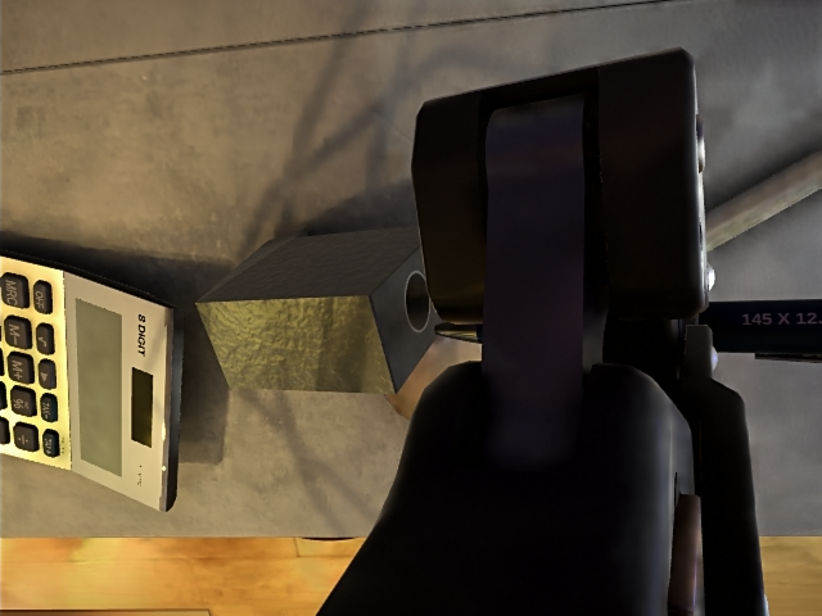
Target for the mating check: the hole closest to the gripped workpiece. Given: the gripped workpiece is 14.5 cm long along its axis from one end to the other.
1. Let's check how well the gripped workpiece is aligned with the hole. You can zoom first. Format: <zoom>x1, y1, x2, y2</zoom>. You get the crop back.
<zoom>320, 210, 530, 420</zoom>
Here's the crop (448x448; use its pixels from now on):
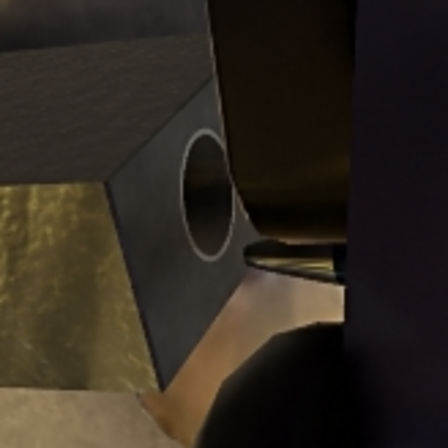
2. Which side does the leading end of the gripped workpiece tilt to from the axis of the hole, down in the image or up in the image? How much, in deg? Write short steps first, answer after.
Leading end at (247, 255)
10 mm back along its center line: (315, 254)
If it were straight, that would be at (316, 254)
The difference has a component of 0.1 px down in the image
At about 7.5 px/mm, that's 0.1 / 7.5 = 0.0 mm
Its rear end leans asin(0.0 / 10) = 0° that way
Answer: 0°
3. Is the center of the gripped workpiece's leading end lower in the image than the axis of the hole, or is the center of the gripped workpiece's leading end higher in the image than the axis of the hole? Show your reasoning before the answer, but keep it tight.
Leading end at (247, 255), hole at (208, 195)
Gap along the axis ≈ 4.5 mm
Pushed straight in, it lands at (218, 255)
Its miss has a component of 60.7 px down in the image
Scale that way ≈ 7.27 px/mm
Offset = 60.7 / 7.27 = 8.3 mm
Answer: lower
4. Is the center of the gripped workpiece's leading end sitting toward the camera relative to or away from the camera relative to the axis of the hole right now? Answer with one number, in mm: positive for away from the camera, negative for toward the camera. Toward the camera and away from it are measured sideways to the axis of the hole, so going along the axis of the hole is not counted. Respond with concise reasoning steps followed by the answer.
Leading end at (247, 255), hole at (208, 195)
Gap along the axis ≈ 4.5 mm
Pushed straight in, it lands at (218, 255)
Its miss has a component of 7.6 px away from the camera
Scale that way ≈ 3.07 px/mm
Offset = 7.6 / 3.07 = 2.5 mm
Answer: 2.5
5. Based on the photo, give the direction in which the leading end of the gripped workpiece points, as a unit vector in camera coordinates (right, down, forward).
[-0.89, 0.03, 0.45]
